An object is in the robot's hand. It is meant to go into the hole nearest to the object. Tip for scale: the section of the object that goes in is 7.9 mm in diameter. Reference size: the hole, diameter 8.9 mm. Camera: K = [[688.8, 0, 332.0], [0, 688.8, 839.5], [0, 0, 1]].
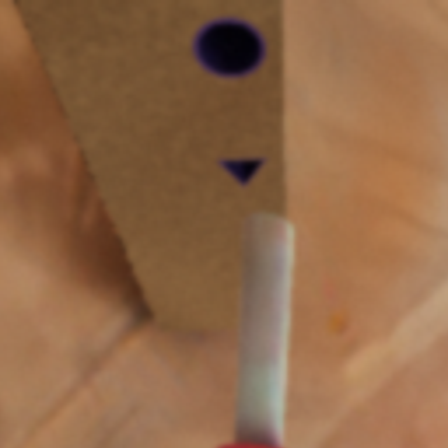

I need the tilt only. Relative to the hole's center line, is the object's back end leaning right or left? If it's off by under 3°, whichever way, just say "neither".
Left

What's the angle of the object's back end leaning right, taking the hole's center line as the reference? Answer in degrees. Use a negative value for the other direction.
-8

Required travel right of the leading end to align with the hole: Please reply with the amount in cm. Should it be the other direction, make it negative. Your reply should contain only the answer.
-0.4

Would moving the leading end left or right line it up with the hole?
Left
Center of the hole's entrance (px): (229, 49)
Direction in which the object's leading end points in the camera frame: [0.08, -0.96, -0.27]
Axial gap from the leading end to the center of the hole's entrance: 2.0 cm
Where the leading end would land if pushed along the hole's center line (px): (256, 53)
